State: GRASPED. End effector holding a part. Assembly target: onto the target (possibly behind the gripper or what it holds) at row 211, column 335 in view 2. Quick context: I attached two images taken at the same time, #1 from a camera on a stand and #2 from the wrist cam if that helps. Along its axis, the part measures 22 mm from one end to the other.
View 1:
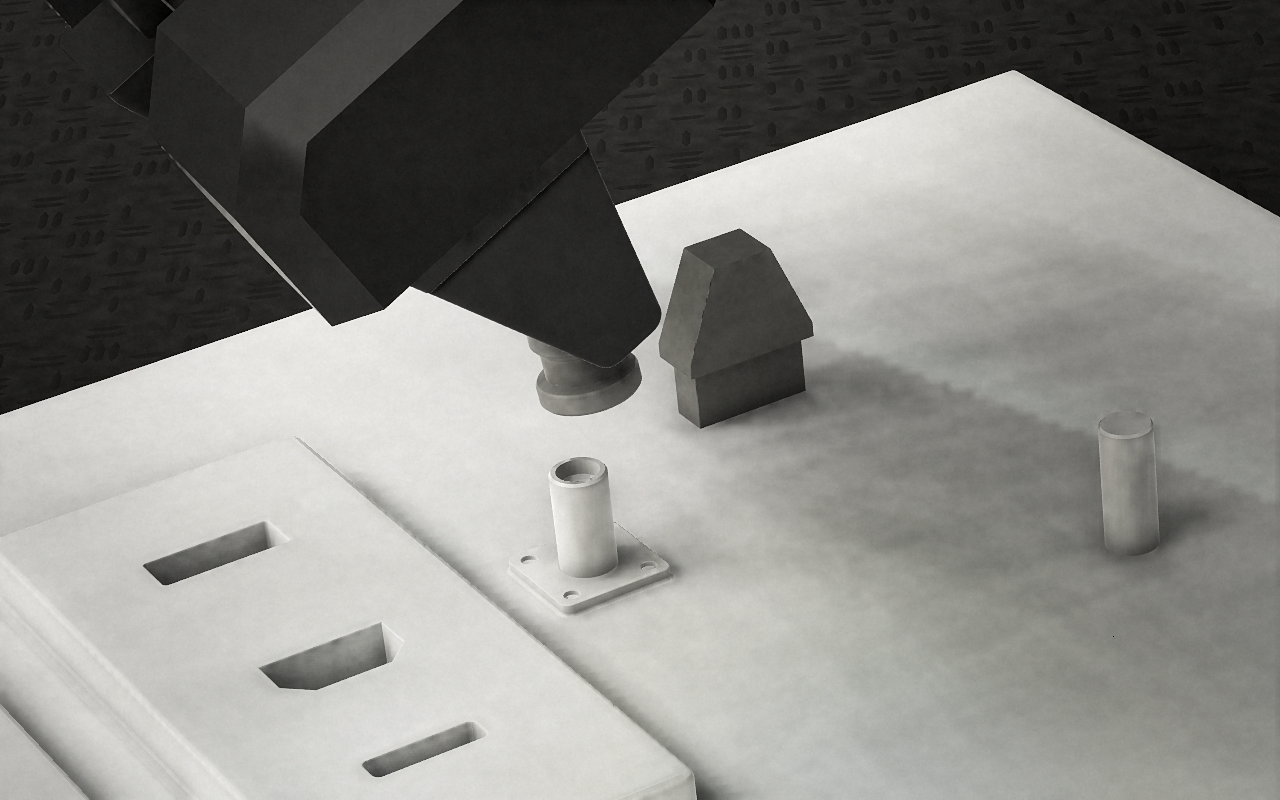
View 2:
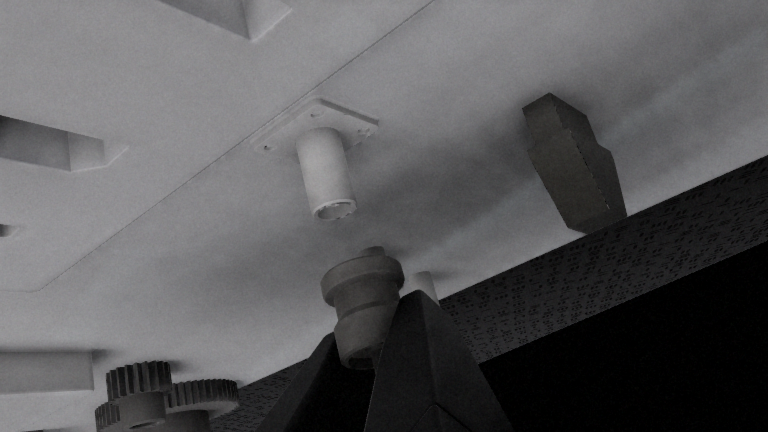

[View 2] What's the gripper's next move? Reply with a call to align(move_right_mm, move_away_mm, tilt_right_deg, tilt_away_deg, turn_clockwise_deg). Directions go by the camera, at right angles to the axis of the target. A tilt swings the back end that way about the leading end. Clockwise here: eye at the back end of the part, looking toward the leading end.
align(-1.7, -2.9, 0, 8, 0)
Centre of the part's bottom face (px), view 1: (591,391)
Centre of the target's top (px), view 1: (577,470)
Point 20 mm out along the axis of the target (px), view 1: (562,343)
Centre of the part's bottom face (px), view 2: (360,274)
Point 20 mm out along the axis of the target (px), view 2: (361,319)
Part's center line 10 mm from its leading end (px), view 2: (373,326)
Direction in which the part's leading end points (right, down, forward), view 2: [-0.24, -0.84, 0.48]
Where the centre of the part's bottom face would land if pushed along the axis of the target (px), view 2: (346,215)
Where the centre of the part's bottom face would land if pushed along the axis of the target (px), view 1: (600,463)
